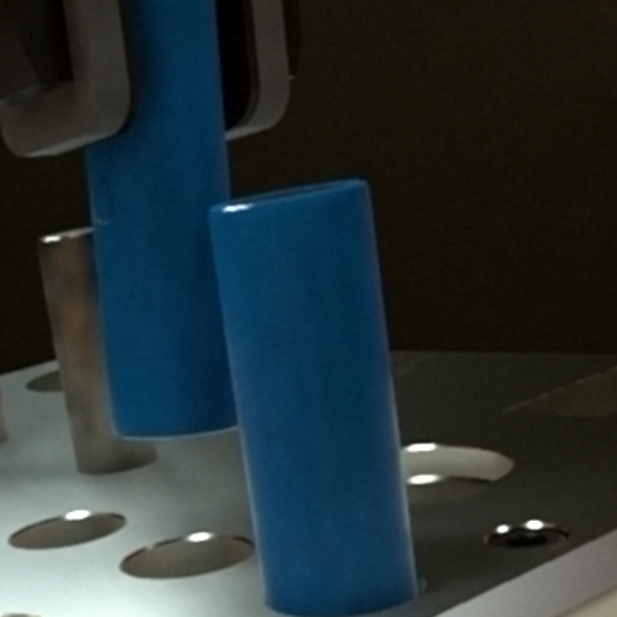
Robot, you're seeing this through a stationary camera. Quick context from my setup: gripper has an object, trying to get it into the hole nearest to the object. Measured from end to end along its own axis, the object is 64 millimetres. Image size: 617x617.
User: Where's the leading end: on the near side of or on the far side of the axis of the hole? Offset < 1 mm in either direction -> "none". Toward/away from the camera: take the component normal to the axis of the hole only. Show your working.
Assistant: Leading end at [180, 429], hole at [187, 556]
Gap along the axis ≈ 18.9 mm
Pushed straight in, it lands at [201, 561]
Its miss has a component of 7.5 px to the near side
Scale that way ≈ 2.17 px/mm
Offset = 7.5 / 2.17 = 3.5 mm
So: near side
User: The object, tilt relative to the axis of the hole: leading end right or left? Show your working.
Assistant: Leading end at [180, 429]
50 mm back along its center line: [146, 45]
If it were straight, that would be at [117, 46]
The difference has a component of 29.6 px right
At about 7.93 px/mm, that's 29.6 / 7.93 = 3.7 mm
Its back end leans asin(3.7 / 50) = 4° that way, so its leading end points left
So: left
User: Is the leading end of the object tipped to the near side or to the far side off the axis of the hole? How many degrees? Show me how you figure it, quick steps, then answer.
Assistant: If it were straight, the object would be seen about 78° from end-on
It's seen about 83° from end-on
Its back end leans 83 - 78 = 5° to the far side, so its leading end points to the near side
So: near side, 5 deg
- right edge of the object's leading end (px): [247, 423]
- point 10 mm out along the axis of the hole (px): [175, 488]
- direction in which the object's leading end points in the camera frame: [0.11, 0.98, 0.16]
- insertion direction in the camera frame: [0.19, 0.95, 0.23]
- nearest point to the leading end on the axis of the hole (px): [165, 426]
